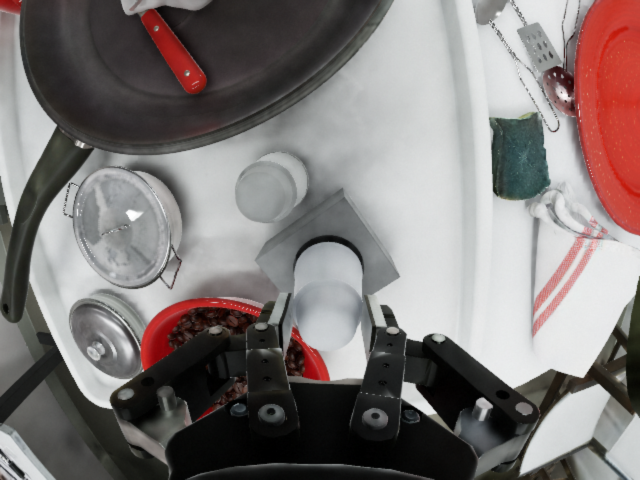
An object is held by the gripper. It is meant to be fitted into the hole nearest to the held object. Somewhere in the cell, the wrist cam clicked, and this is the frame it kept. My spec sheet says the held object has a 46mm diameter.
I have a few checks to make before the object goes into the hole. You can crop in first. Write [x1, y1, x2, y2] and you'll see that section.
[220, 210, 400, 390]
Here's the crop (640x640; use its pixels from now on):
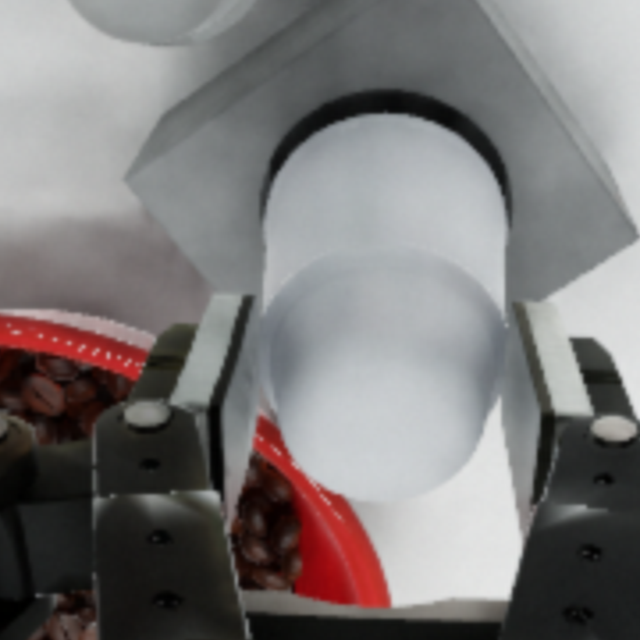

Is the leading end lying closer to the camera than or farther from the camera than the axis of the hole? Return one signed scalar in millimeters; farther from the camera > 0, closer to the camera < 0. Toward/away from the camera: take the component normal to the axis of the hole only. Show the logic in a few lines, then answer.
Leading end at [385, 226], hole at [386, 210]
Gap along the axis ≈ 0.9 mm
Pushed straight in, it lands at [385, 224]
Its miss has a component of 13.8 px farther from the camera
Scale that way ≈ 4.79 px/mm
Offset = 13.8 / 4.79 = 2.9 mm
=> 2.9

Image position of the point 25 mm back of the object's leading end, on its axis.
[384, 285]

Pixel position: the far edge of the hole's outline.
[382, 322]

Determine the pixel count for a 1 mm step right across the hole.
5.2

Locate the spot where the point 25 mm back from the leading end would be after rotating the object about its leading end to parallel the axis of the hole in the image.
[383, 285]
